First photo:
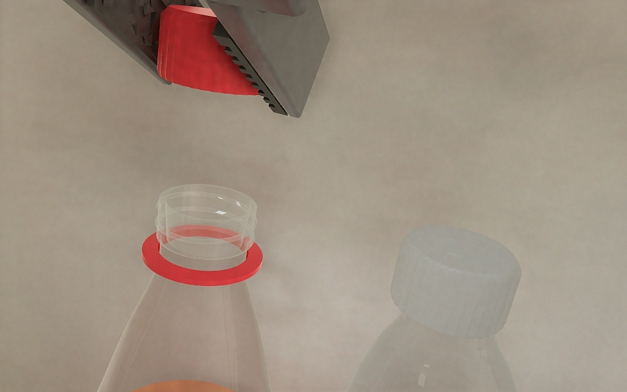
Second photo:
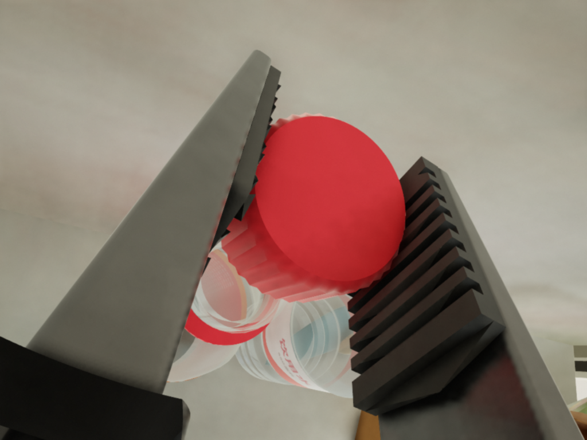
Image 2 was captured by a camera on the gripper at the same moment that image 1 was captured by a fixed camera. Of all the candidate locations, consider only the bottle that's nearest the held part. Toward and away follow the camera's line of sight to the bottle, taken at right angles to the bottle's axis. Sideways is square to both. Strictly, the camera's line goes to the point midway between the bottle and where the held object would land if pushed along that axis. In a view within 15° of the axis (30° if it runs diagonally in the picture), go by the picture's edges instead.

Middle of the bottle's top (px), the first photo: (208, 201)
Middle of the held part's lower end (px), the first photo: (218, 81)
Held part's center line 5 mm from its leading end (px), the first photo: (221, 61)
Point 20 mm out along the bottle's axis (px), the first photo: (216, 127)
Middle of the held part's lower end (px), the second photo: (291, 222)
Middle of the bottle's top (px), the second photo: (245, 277)
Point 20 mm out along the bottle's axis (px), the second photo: (277, 263)
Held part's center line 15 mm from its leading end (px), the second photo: (331, 197)
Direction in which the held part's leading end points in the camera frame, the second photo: [-0.43, 0.27, 0.86]
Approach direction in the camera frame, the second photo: [-0.43, 0.26, 0.87]
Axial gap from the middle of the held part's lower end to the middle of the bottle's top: 30 mm
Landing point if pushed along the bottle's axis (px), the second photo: (240, 252)
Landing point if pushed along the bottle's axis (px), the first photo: (207, 192)
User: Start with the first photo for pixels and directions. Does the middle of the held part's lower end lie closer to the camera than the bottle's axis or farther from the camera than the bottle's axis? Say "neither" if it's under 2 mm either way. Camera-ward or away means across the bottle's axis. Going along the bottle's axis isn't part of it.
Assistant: Farther
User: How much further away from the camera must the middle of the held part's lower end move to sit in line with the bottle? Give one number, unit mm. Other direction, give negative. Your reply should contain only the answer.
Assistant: -6
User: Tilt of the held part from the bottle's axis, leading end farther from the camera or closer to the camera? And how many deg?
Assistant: Closer, 1 degree
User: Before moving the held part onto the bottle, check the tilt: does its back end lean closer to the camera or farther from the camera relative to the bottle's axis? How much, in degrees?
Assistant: Farther, 1 degree
